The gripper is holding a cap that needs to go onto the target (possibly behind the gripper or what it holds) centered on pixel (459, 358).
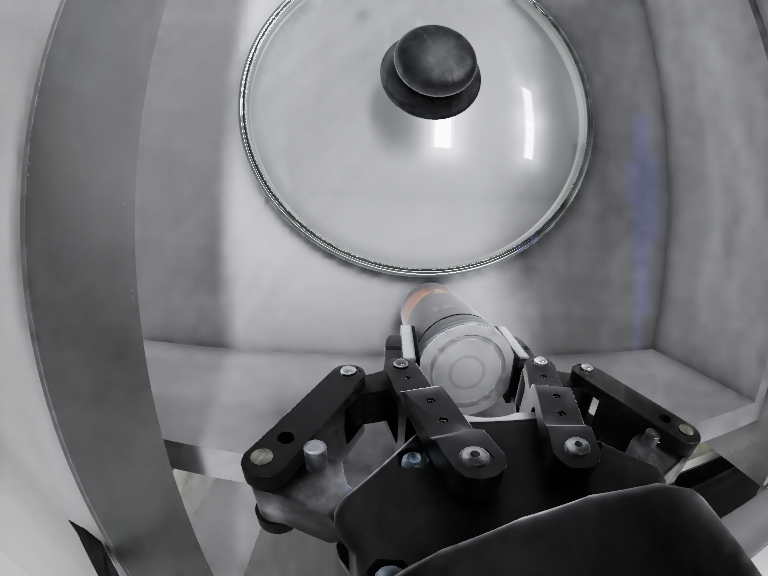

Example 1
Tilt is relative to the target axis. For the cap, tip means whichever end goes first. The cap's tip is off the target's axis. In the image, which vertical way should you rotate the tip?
Down
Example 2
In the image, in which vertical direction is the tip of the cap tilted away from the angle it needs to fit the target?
Up
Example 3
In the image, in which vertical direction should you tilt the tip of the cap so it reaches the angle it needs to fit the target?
Down
